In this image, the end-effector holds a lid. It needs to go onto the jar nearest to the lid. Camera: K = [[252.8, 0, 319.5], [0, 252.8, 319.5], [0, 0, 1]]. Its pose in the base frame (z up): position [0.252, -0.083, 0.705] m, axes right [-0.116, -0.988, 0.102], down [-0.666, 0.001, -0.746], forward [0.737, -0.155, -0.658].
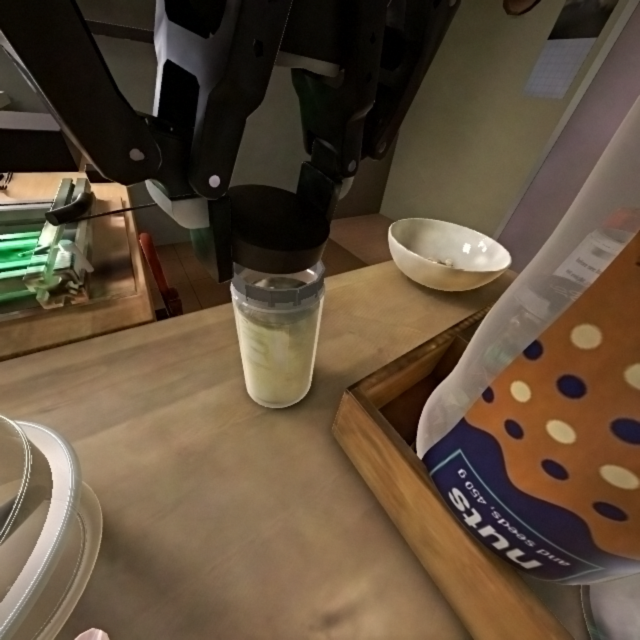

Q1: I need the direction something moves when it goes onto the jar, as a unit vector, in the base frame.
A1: [0.00, 0.00, -1.00]

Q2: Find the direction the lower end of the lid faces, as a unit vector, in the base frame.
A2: [0.20, 0.15, -0.97]

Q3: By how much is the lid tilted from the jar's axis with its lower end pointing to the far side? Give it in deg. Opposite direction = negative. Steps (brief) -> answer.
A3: If it were straight, the lid would be seen about 66° from end-on
It's seen about 54° from end-on
Its rear end leans 66 - 54 = 12° to the near side, so its lower end points to the far side
Final answer: 12

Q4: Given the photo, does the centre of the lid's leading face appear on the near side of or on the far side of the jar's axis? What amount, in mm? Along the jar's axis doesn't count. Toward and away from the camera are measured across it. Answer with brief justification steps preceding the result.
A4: Lower end at (270, 238), jar at (279, 264)
Gap along the axis ≈ 10.9 mm
Pushed straight on, it lands at (271, 258)
Its miss has a component of 5.1 px to the far side
Scale that way ≈ 0.99 px/mm
Offset = 5.1 / 0.99 = 5.2 mm
Final answer: Far side, 5.2 mm

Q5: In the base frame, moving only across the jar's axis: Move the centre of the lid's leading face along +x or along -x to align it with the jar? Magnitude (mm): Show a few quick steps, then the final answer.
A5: Move right ≈ 4.0 mm, along [0.02, -1.00, 0.00]
Move to the far side ≈ -5.2 mm, along [1.00, 0.02, 0.00]
x: 4.0 × 0.02 + -5.2 × 1.0 = -5.1 mm
Final answer: -x, 5.1 mm

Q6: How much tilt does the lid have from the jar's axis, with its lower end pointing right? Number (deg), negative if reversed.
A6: -8

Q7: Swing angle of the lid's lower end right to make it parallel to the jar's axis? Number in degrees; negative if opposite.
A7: 8

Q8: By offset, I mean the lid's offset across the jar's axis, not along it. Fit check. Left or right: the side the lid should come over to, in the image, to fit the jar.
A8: Right

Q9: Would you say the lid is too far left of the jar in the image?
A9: Yes

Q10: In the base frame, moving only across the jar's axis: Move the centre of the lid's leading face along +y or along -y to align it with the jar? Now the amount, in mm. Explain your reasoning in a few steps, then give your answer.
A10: Move right ≈ 4.0 mm, along [0.02, -1.00, 0.00]
Move to the far side ≈ -5.2 mm, along [1.00, 0.02, 0.00]
y: 4.0 × -1.0 + -5.2 × 0.02 = -4.1 mm
Final answer: -y, 4.1 mm
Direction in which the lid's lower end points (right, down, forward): [-0.27, 0.59, 0.76]
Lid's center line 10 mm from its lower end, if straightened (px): (269, 217)
